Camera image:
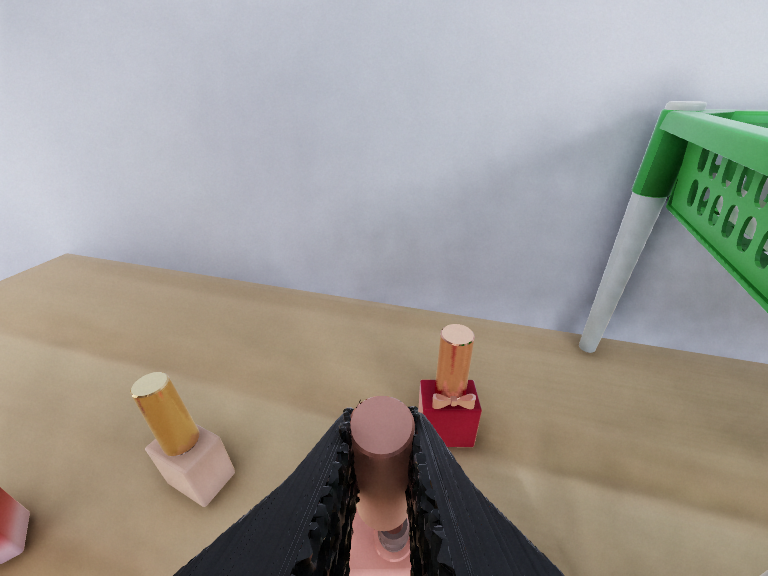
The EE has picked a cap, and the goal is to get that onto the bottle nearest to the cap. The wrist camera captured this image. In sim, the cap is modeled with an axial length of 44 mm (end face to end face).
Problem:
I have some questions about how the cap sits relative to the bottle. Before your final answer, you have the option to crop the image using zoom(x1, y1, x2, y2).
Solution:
zoom(300, 386, 490, 576)
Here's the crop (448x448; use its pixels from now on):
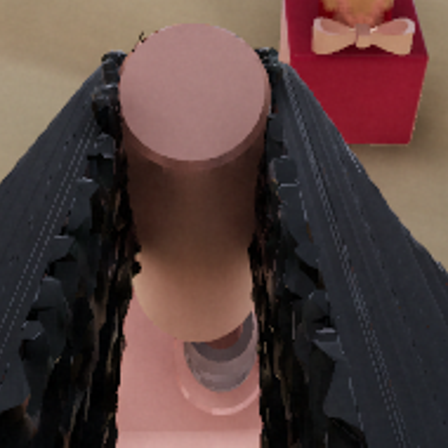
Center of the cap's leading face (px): (197, 264)
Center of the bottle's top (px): (220, 323)
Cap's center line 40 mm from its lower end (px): (192, 108)
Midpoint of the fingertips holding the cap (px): (196, 98)
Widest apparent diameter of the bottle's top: 78 px
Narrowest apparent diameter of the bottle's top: 69 px
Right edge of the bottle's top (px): (255, 322)
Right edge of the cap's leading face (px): (263, 263)
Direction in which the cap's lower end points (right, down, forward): [0.01, 0.78, 0.62]
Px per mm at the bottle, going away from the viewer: 7.6
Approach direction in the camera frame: [0.02, 0.85, 0.53]
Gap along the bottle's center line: 20 mm
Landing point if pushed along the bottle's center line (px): (199, 336)
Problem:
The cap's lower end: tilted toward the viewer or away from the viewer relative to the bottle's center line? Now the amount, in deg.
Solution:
Away, 6 deg
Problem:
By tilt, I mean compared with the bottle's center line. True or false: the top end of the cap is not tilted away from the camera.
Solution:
True
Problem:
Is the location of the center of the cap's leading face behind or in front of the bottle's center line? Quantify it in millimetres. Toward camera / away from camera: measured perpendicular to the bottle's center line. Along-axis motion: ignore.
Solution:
In front, 2 mm
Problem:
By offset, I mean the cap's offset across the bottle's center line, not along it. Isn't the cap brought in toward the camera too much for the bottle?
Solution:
Yes
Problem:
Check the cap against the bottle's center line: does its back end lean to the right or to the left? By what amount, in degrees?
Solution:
0 deg
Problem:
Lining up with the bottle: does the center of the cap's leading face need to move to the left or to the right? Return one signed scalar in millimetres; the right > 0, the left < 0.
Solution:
3
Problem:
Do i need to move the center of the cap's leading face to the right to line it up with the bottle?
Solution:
Yes
